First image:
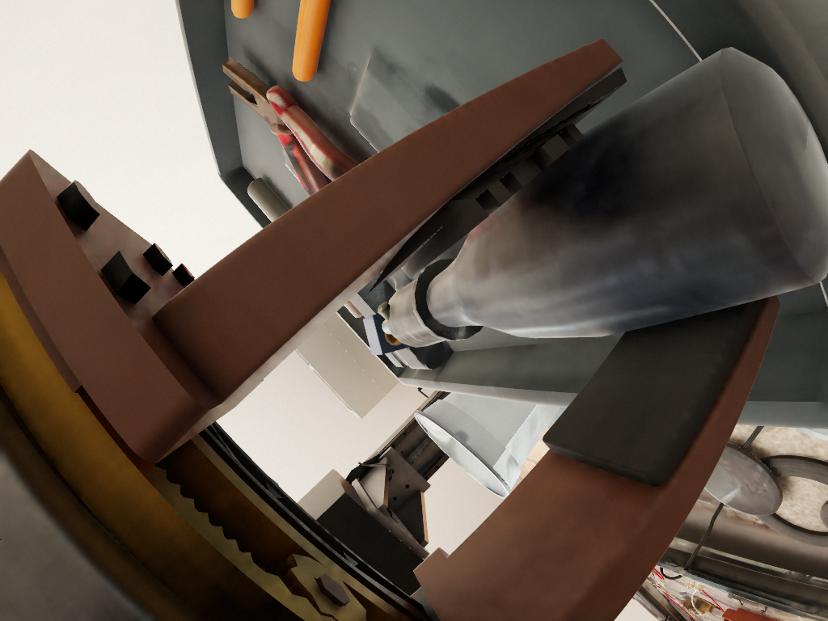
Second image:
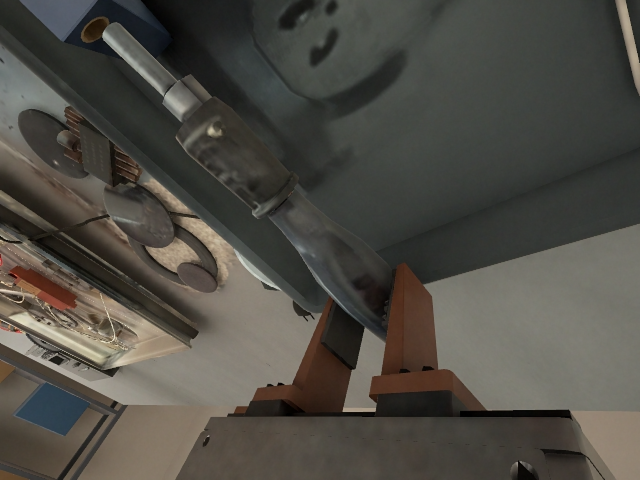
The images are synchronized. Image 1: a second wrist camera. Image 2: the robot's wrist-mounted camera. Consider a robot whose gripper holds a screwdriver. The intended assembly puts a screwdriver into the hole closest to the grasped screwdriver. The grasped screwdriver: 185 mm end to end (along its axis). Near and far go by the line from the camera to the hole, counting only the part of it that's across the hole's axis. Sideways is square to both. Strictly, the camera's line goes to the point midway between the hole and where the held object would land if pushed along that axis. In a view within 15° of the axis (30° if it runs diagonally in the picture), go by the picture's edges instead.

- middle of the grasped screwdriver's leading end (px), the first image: (389, 326)
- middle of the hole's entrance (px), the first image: (395, 334)
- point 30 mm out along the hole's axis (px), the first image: (413, 330)
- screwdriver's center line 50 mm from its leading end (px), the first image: (423, 313)
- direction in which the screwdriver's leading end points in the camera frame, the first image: [-0.31, 0.13, 0.94]
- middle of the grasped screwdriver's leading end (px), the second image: (110, 30)
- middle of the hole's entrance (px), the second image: (95, 29)
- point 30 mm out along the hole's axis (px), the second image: (169, 105)
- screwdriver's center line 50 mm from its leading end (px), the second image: (226, 148)
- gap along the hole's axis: 4.3 mm
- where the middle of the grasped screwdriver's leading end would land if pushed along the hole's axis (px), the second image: (98, 17)
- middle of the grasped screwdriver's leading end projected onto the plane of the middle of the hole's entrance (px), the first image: (387, 327)
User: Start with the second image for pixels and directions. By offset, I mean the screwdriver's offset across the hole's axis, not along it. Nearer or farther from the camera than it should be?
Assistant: nearer
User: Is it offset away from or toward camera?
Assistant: Toward
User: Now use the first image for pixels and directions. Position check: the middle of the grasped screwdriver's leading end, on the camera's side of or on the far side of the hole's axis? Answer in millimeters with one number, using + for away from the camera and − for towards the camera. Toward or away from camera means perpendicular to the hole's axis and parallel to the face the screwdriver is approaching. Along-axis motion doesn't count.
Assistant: -3.2
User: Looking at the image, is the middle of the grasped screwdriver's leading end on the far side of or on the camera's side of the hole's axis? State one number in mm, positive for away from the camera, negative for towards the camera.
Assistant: -3.2
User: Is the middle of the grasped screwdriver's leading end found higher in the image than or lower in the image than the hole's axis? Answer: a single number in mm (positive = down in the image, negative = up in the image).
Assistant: -4.3
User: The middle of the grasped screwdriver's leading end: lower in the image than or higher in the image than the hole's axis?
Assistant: higher
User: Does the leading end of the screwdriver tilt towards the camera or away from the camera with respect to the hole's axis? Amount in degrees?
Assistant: 0°
